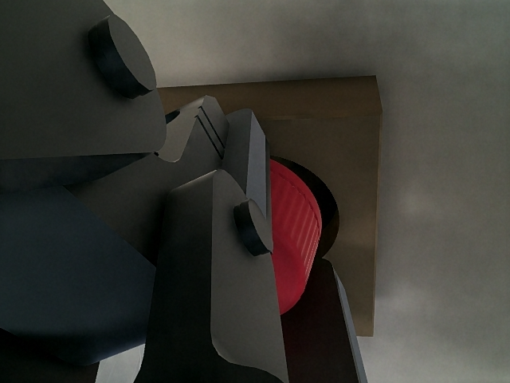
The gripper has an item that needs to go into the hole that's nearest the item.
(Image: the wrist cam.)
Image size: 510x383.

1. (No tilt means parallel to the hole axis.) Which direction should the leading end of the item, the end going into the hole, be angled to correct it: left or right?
left

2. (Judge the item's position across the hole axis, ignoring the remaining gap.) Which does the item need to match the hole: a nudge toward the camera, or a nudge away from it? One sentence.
It needs a nudge away from the camera.

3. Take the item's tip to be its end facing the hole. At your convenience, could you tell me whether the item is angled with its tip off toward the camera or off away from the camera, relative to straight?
Toward

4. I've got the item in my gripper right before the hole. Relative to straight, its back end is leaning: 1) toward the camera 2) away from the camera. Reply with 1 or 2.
2

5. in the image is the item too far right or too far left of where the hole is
too far left

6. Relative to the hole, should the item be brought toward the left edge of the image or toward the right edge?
It should be brought toward the right edge.
